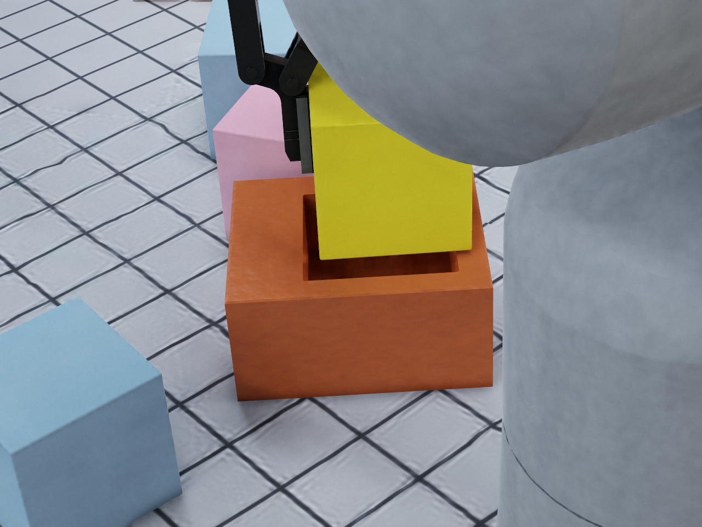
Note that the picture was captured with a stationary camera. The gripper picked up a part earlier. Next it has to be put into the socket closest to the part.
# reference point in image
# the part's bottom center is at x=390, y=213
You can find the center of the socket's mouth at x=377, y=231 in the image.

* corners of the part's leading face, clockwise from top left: x=315, y=179, x=455, y=170, x=472, y=250, x=319, y=261
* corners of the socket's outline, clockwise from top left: x=302, y=194, x=447, y=185, x=459, y=271, x=302, y=281
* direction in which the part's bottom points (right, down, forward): [0.05, 0.81, 0.59]

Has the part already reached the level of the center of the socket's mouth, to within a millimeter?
yes
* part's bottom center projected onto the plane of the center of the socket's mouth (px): x=390, y=215

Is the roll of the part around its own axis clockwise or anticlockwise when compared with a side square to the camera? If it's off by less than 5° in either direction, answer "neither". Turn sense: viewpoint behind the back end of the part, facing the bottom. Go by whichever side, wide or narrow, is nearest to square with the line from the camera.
neither

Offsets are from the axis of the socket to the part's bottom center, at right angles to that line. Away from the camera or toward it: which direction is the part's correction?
Toward the camera.

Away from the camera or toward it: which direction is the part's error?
Away from the camera.

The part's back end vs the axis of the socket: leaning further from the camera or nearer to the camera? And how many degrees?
further, 1°

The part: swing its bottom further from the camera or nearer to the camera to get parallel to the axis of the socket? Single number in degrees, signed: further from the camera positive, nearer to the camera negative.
1
